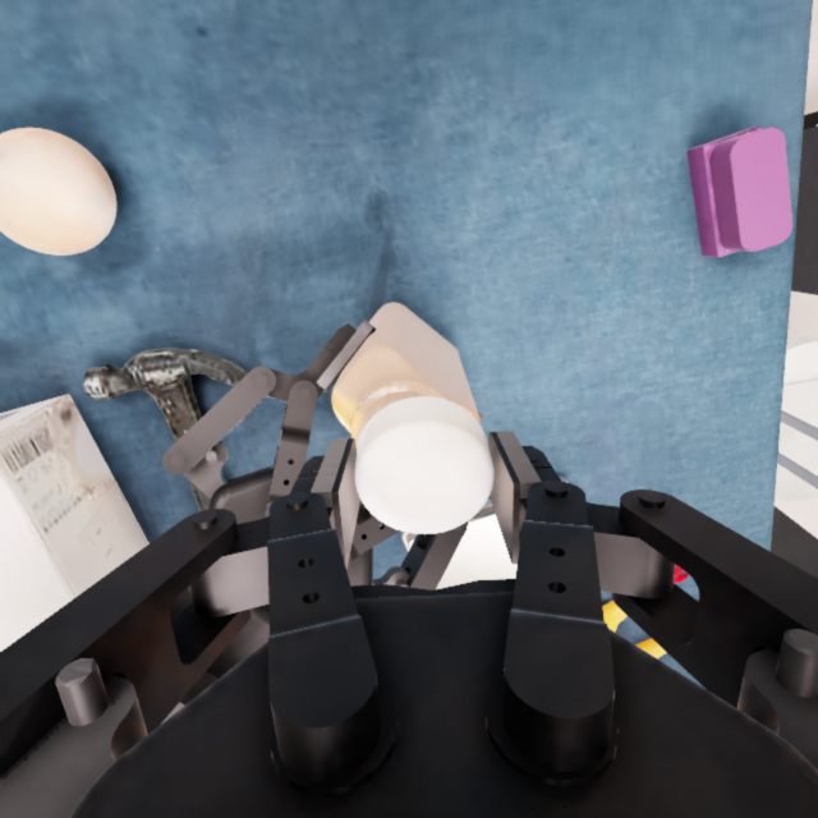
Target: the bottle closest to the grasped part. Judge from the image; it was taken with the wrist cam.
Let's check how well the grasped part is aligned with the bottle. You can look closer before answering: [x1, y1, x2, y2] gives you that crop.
[330, 290, 560, 520]
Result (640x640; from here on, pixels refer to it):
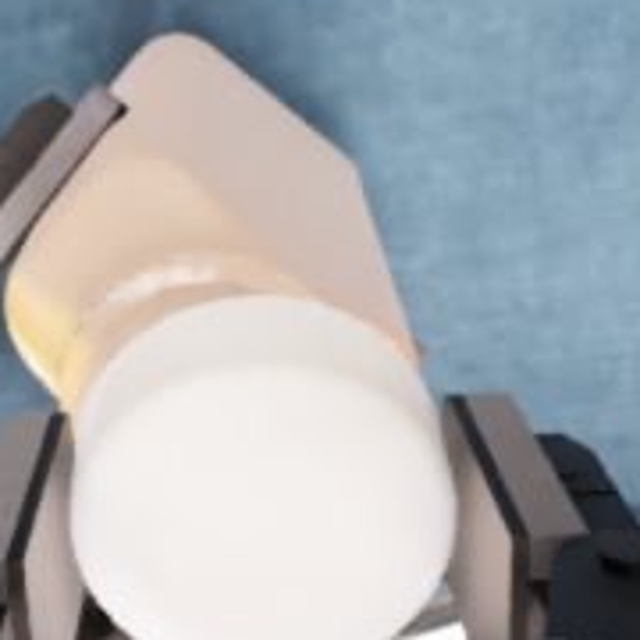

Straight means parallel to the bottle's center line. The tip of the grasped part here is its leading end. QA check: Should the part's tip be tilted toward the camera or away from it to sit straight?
The tip should be tilted 10° away from the camera.

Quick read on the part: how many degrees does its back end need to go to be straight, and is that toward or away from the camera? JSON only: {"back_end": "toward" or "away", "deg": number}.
{"back_end": "toward", "deg": 10}

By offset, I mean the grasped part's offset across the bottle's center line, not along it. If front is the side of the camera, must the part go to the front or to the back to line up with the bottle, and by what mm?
To the back, 8.0 mm.

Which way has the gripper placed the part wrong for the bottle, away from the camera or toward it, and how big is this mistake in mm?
Toward the camera, 8.0 mm.
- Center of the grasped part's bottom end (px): [259, 453]
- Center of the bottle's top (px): [209, 432]
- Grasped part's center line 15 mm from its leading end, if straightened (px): [262, 513]
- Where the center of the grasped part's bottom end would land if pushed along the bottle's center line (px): [256, 375]
